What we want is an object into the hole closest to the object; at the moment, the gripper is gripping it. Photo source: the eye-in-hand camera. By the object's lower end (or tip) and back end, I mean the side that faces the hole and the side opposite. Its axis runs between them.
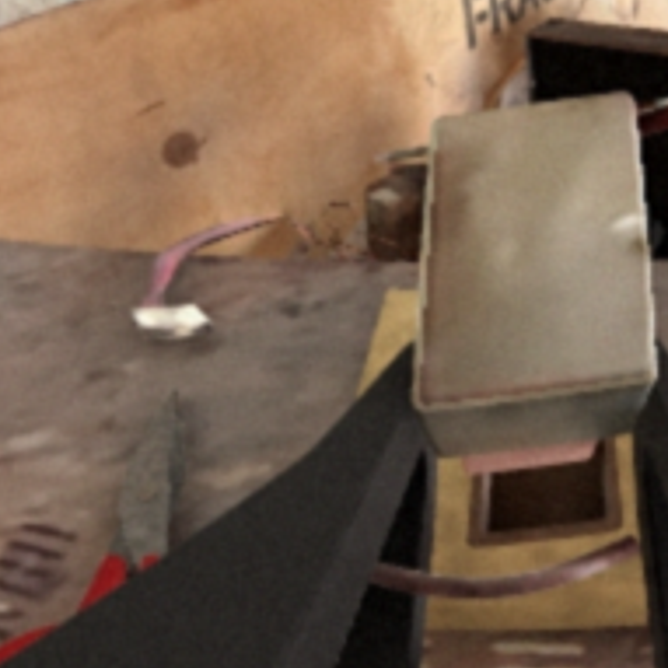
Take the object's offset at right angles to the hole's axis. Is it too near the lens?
Yes
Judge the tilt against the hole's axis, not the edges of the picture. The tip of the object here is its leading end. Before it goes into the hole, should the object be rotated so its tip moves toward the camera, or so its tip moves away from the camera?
It should be rotated so its tip moves toward the camera.
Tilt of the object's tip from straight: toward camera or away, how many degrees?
Away, 34°
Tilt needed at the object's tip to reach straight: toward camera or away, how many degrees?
Toward, 34°
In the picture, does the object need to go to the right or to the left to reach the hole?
It needs to go to the right.
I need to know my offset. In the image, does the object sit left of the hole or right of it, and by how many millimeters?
Left of it, 2.3 mm
